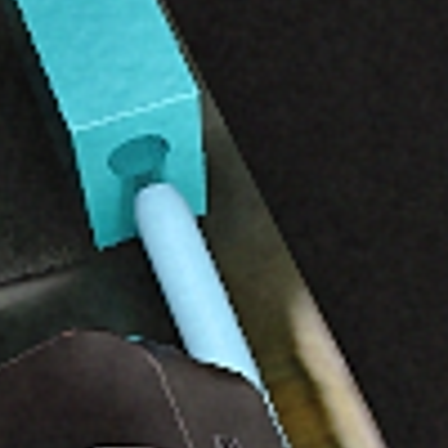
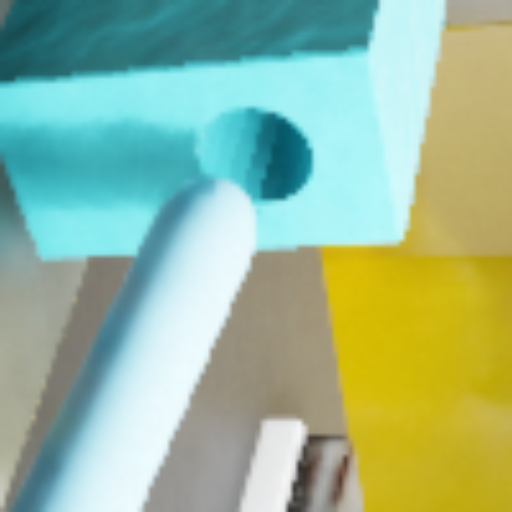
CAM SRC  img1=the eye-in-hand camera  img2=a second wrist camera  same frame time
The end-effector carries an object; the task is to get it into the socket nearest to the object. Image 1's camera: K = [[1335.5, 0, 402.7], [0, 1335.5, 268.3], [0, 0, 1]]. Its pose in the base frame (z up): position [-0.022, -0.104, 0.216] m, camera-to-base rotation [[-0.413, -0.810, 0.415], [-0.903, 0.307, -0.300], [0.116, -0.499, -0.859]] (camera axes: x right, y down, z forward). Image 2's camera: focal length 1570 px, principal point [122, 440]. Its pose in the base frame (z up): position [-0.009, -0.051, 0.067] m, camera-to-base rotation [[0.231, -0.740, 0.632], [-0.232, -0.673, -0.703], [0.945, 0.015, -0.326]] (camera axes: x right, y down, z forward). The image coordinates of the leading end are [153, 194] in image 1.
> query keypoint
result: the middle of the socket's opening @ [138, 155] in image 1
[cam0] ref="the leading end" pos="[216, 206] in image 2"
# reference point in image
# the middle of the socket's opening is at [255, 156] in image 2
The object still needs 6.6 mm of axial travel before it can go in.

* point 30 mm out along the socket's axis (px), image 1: [203, 305]
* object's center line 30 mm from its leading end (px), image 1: [220, 356]
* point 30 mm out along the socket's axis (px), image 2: [186, 398]
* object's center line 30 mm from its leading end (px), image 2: [97, 462]
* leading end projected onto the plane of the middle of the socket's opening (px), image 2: [230, 159]
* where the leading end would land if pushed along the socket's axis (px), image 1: [140, 163]
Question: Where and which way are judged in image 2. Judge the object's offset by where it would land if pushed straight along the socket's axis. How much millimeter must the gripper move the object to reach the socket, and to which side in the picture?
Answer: 2 mm to the right
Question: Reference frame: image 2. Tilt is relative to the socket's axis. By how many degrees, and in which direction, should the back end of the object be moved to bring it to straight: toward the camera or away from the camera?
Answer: 3.1°, toward the camera
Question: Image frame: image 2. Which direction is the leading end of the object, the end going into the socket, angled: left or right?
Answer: right
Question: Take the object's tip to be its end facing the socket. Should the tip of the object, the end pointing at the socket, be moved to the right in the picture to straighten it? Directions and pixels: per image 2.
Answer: No
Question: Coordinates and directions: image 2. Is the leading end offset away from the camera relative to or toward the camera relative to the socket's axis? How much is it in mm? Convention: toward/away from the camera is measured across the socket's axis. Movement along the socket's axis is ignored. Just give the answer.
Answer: away, 1 mm
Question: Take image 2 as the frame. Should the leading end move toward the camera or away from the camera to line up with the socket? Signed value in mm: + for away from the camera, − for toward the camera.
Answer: -1
